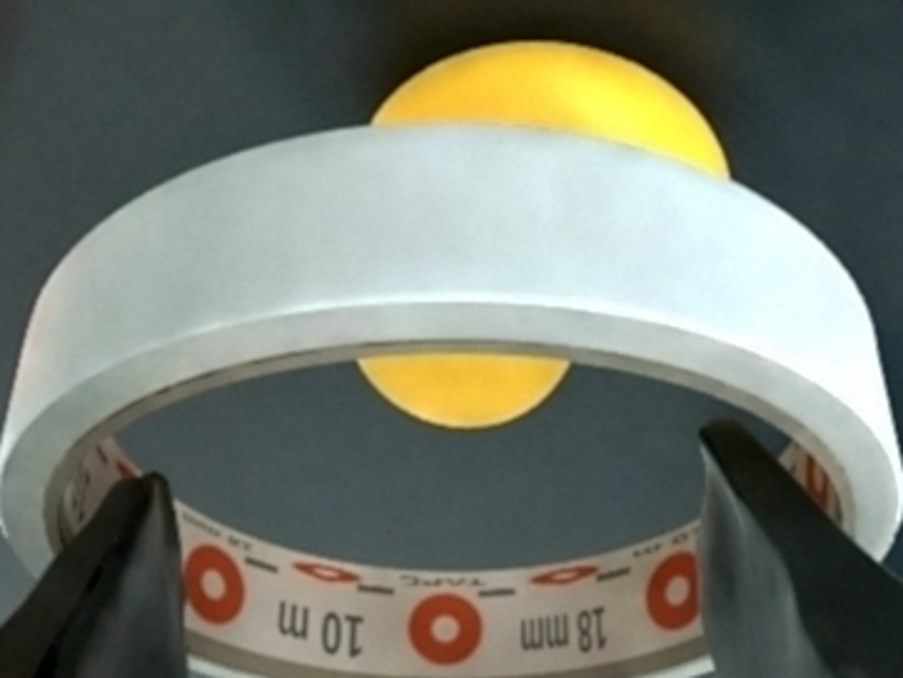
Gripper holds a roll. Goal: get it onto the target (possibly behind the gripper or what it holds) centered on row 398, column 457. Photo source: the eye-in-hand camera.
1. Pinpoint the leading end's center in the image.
(450, 418)
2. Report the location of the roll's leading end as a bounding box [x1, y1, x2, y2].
[31, 114, 872, 588]
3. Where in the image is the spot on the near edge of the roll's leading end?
(481, 110)
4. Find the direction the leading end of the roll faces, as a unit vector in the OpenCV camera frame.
[0.00, -0.85, 0.53]
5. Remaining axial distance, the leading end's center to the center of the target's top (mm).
8 mm
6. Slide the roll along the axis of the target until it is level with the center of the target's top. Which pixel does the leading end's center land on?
(456, 363)
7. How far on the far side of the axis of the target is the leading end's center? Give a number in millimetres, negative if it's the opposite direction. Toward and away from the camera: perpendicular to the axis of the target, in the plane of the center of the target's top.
-6
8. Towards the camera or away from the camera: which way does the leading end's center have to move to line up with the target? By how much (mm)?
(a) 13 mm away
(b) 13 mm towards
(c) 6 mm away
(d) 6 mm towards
c
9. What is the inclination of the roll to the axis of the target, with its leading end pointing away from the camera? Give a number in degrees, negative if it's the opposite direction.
-5
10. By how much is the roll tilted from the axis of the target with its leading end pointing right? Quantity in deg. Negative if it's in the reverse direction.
-4
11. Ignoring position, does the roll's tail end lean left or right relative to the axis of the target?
Right
